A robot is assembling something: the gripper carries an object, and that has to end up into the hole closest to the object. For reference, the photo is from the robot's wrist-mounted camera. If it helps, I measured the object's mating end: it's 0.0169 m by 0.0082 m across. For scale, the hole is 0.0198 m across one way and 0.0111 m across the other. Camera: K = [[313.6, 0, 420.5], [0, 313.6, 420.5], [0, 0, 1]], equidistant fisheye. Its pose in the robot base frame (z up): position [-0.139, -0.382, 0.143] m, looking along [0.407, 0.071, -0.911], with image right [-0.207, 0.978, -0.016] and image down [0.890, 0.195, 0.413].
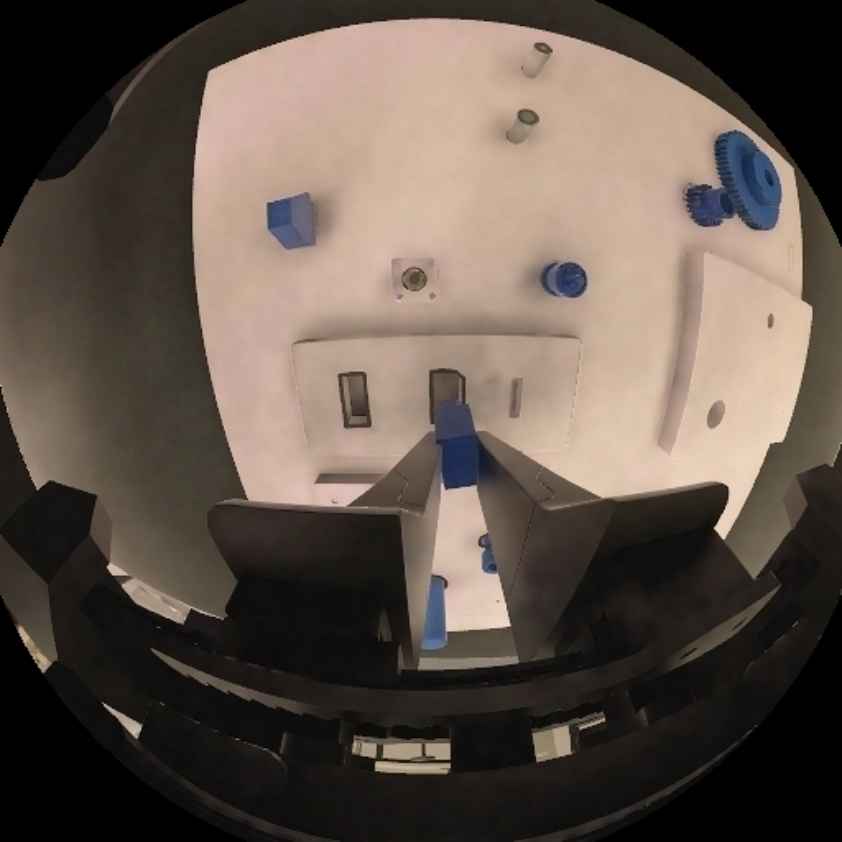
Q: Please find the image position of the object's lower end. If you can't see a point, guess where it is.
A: x=452, y=418

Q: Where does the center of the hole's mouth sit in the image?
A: x=447, y=397

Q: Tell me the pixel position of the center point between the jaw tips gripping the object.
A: x=453, y=445

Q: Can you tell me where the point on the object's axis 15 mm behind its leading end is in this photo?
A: x=456, y=442

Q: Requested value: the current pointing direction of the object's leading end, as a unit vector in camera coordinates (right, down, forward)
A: [0.00, -0.55, 0.84]

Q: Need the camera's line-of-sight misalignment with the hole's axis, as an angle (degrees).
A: 20 degrees

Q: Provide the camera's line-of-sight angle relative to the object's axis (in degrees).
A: 33 degrees

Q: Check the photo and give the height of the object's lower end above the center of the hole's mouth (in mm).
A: 7.2 mm

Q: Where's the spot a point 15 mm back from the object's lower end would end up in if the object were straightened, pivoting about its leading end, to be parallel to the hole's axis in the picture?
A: x=456, y=436

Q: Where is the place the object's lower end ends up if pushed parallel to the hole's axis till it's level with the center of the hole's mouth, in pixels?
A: x=451, y=411

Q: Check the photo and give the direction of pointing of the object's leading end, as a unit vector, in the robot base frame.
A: [-0.14, -0.05, -0.99]

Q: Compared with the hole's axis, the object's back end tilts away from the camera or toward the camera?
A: away

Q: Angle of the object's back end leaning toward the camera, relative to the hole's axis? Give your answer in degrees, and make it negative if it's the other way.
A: -9

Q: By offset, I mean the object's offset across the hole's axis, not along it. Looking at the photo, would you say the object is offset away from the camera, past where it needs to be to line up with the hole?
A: Yes

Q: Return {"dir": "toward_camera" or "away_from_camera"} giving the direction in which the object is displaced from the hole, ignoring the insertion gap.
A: {"dir": "away_from_camera"}

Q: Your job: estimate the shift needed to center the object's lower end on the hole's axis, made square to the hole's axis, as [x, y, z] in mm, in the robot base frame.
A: [-5.3, -2.9, 0.0]

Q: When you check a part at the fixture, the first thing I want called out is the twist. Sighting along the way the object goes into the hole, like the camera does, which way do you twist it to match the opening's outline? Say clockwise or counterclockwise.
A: clockwise

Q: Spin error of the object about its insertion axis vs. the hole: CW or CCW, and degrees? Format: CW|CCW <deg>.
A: CCW 9

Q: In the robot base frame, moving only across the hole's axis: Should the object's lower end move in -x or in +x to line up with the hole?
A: -x

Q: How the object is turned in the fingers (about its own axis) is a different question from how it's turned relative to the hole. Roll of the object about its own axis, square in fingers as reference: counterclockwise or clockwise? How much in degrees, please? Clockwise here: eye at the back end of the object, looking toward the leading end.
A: counterclockwise, 9 degrees
